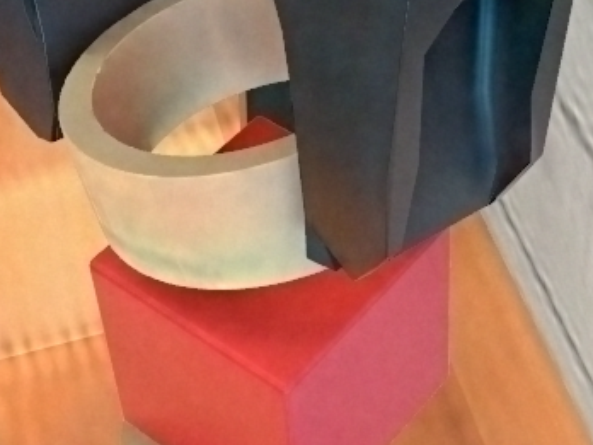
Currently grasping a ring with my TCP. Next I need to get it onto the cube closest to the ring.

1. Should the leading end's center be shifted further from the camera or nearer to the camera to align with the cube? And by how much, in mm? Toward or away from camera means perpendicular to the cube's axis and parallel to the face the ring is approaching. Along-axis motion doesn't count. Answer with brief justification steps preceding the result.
Leading end at (276, 164), cube at (271, 239)
Gap along the axis ≈ 5.5 mm
Pushed straight on, it lands at (279, 197)
Its miss has a component of 41.0 px further from the camera
Scale that way ≈ 6.63 px/mm
Offset = 41.0 / 6.63 = 6.2 mm
=> Nearer, 6.2 mm
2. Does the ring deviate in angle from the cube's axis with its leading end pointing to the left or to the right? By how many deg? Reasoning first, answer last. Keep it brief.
Leading end at (276, 164)
10 mm back along its center line: (254, 93)
If it were straight, that would be at (269, 101)
The difference has a component of 14.5 px to the left
At about 9.25 px/mm, that's 14.5 / 9.25 = 1.6 mm
Its upper end leans asin(1.6 / 10) = 9° that way, so its leading end points to the right
=> Right, 9 degrees
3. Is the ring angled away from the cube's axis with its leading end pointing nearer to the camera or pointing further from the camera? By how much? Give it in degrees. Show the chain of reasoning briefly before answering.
Leading end at (276, 164)
10 mm back along its center line: (254, 93)
If it were straight, that would be at (269, 101)
The difference has a component of 11.8 px further from the camera
At about 6.4 px/mm, that's 11.8 / 6.4 = 1.8 mm
Its upper end leans asin(1.8 / 10) = 10° that way, so its leading end points nearer to the camera
=> Nearer, 10 degrees
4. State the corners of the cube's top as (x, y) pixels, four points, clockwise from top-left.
(83, 261), (259, 109), (454, 218), (286, 395)
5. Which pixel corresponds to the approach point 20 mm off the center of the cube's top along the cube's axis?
(257, 113)
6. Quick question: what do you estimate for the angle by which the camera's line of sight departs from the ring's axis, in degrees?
55 degrees
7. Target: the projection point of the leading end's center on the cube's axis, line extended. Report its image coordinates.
(267, 207)
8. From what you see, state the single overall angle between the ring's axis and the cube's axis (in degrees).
14 degrees
